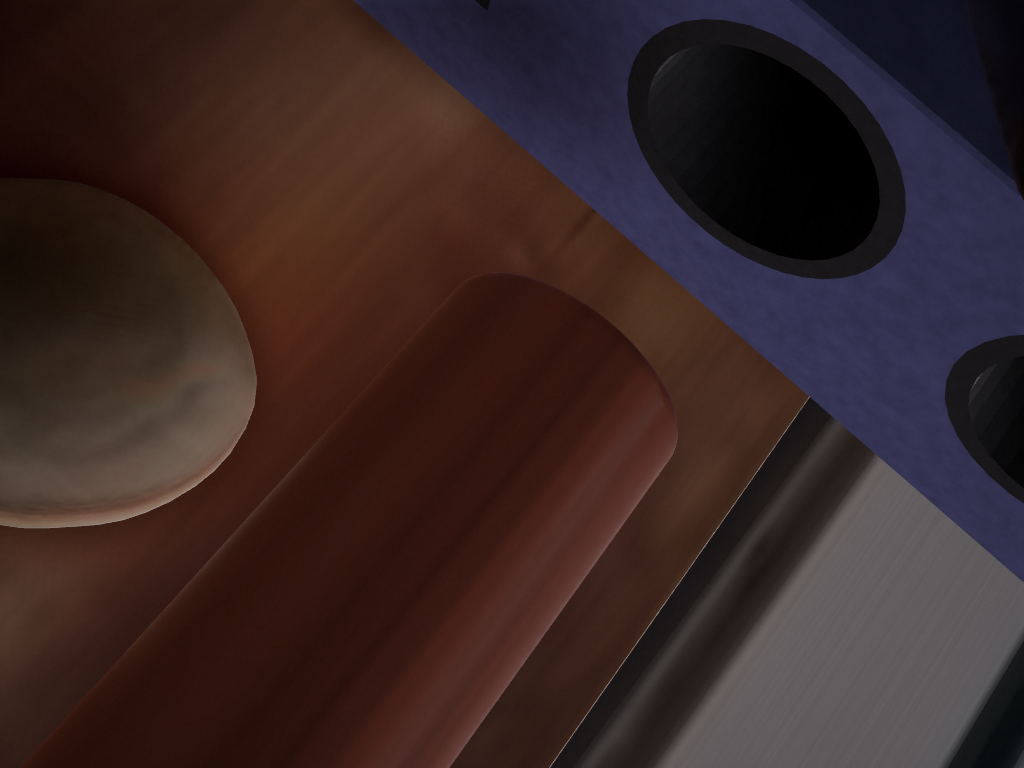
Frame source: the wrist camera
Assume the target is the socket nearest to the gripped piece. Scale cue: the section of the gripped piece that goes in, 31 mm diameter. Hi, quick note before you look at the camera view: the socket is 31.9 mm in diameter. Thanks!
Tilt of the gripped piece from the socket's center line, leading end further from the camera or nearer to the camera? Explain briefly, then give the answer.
Leading end at [566, 368]
30 mm back along its center line: [405, 568]
If it were straight, that would be at [393, 564]
The difference has a component of 4.1 px nearer to the camera
At about 1.68 px/mm, that's 4.1 / 1.68 = 2.4 mm
Its tail end leans asin(2.4 / 30) = 5° that way, so its leading end points further from the camera
So: further
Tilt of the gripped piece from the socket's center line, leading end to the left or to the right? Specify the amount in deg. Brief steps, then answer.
Leading end at [566, 368]
30 mm back along its center line: [405, 568]
If it were straight, that would be at [393, 564]
The difference has a component of 11.1 px to the right
At about 9.58 px/mm, that's 11.1 / 9.58 = 1.2 mm
Its tail end leans asin(1.2 / 30) = 2° that way, so its leading end points to the left
So: left, 2 degrees
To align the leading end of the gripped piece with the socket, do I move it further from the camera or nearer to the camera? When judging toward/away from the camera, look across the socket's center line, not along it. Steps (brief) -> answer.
Leading end at [566, 368], socket at [757, 158]
Gap along the axis ≈ 34.1 mm
Pushed straight in, it lands at [732, 180]
Its miss has a component of 32.7 px further from the camera
Scale that way ≈ 5.0 px/mm
Offset = 32.7 / 5.0 = 6.5 mm
So: nearer
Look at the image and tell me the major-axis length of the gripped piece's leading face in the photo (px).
269 px
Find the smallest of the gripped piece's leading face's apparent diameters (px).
126 px
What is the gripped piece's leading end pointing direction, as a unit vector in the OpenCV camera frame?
[0.58, -0.70, 0.43]
